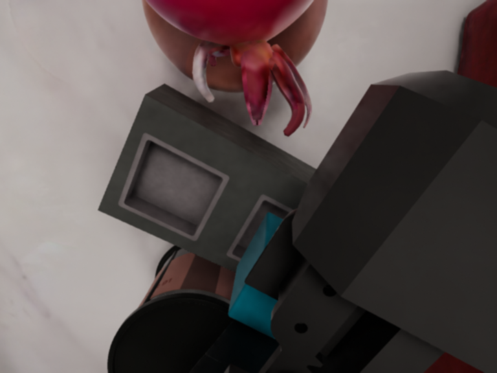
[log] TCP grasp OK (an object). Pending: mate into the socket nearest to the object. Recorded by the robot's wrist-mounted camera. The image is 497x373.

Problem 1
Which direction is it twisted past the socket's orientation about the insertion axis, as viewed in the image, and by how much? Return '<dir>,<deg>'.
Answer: counterclockwise,1.5
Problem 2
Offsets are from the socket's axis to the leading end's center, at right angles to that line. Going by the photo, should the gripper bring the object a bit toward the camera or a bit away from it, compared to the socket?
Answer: A bit toward the camera, 2.4 mm.
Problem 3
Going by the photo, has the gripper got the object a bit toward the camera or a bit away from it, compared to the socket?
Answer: A bit away from the camera, 2.4 mm.
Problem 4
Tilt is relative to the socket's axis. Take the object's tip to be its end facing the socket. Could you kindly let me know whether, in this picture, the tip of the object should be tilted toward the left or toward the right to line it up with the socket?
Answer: The tip should be tilted toward the left.
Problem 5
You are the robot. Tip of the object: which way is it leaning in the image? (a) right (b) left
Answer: a
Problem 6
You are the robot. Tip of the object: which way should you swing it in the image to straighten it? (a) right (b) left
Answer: b
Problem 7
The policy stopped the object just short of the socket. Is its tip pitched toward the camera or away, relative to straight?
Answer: Its tip is pitched away from the camera.
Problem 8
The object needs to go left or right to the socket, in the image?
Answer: Left
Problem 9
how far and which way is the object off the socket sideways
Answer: 2.1 mm right
